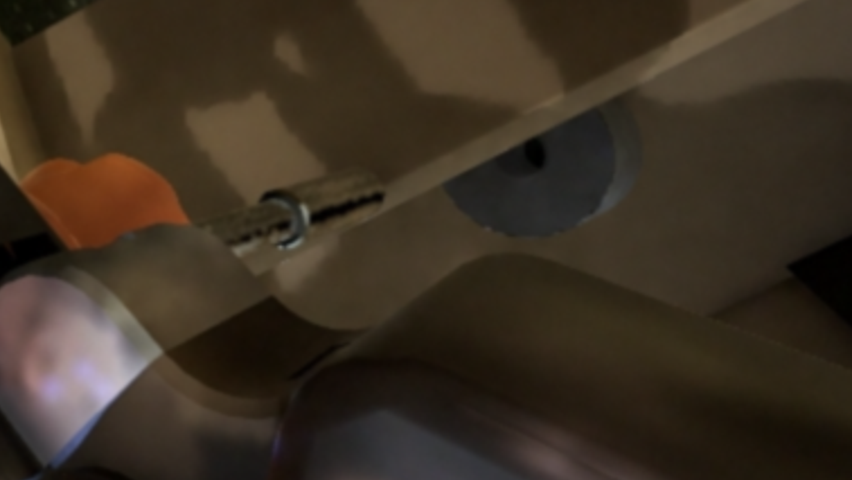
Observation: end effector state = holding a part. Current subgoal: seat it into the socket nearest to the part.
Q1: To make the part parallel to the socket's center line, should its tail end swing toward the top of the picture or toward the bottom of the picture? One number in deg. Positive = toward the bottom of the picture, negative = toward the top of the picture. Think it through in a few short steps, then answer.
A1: Leading end at (380, 185)
50 mm back along its center line: (267, 222)
If it were straight, that would be at (259, 211)
The difference has a component of 11.2 px toward the bottom of the picture
At about 6.45 px/mm, that's 11.2 / 6.45 = 1.7 mm
Its tail end leans asin(1.7 / 50) = 2° that way, so its leading end points toward the top of the picture
=> -2
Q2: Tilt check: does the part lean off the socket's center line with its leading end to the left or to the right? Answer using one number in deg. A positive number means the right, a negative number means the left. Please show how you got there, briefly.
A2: Leading end at (380, 185)
50 mm back along its center line: (267, 222)
If it were straight, that would be at (259, 211)
The difference has a component of 7.7 px to the right
At about 5.93 px/mm, that's 7.7 / 5.93 = 1.3 mm
Its tail end leans asin(1.3 / 50) = 1° that way, so its leading end points to the left
=> -1
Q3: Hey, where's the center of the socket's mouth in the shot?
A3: (518, 154)
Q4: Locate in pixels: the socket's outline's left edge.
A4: (493, 153)
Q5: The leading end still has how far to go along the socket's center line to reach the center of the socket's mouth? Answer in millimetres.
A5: Unclear from nearly end-on: probably 79 to 109 mm. A look from the side would settle it.
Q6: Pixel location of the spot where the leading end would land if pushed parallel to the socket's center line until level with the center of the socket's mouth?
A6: (513, 156)
